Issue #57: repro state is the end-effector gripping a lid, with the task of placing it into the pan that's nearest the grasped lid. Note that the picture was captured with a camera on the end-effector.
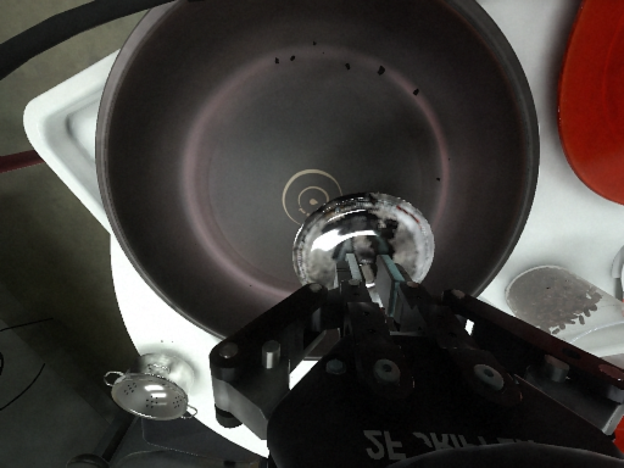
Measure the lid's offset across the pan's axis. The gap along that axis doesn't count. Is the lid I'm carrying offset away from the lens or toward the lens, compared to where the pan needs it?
It's offset away from the lens.

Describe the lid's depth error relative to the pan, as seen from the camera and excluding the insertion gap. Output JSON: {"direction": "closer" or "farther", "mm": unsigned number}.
{"direction": "farther", "mm": 13.7}

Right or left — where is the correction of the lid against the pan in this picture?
Left

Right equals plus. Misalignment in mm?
33.7 mm
